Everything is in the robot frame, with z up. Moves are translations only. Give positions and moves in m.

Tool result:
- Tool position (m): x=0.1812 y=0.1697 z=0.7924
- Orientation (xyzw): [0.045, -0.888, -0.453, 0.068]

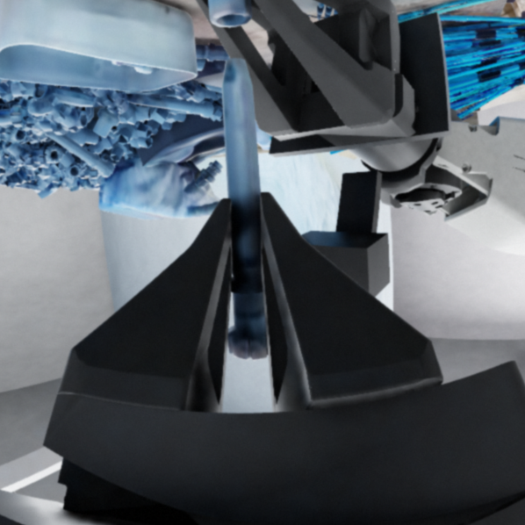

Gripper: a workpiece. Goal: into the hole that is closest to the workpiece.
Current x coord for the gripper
0.1812 m
